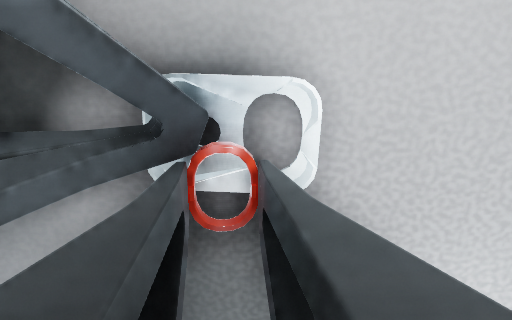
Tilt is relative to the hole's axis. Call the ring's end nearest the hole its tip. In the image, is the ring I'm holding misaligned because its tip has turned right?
No
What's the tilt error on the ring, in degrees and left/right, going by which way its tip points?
7° left
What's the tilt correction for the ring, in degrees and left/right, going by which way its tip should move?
7° right
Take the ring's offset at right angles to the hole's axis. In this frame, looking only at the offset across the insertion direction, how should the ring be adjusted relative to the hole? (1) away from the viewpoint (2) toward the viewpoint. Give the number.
2
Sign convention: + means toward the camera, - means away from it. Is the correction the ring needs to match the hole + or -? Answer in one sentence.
The correction is +.
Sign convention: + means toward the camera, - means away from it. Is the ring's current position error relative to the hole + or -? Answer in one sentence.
The error is -.
